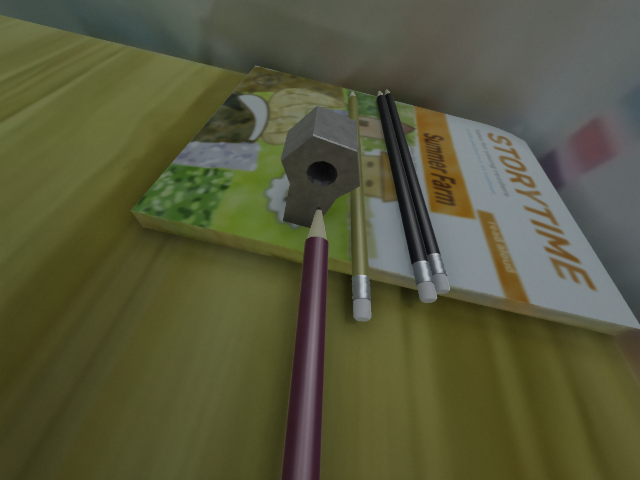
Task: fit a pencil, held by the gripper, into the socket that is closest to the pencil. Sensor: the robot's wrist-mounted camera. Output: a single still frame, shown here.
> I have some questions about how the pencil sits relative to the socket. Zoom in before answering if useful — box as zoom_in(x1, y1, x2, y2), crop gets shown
zoom_in(240, 130, 420, 310)
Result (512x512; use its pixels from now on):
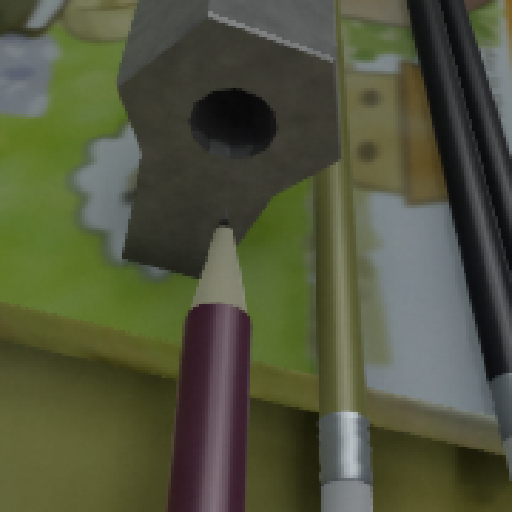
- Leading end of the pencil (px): x=226, y=207
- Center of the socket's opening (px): x=232, y=125
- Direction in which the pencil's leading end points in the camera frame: [0.05, -0.83, 0.56]
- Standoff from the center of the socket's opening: 11 mm
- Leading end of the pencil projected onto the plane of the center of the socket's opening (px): x=231, y=147
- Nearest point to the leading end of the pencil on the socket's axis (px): x=227, y=185
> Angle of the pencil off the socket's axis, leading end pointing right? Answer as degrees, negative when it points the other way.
-1.2
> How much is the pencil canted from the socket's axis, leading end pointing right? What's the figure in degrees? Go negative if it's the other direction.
-1.2
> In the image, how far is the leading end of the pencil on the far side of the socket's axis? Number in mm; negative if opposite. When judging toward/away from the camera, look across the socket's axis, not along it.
4
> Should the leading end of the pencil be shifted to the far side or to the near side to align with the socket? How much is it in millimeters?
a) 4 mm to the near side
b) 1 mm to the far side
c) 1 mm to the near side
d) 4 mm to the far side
a
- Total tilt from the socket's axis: 1.5°
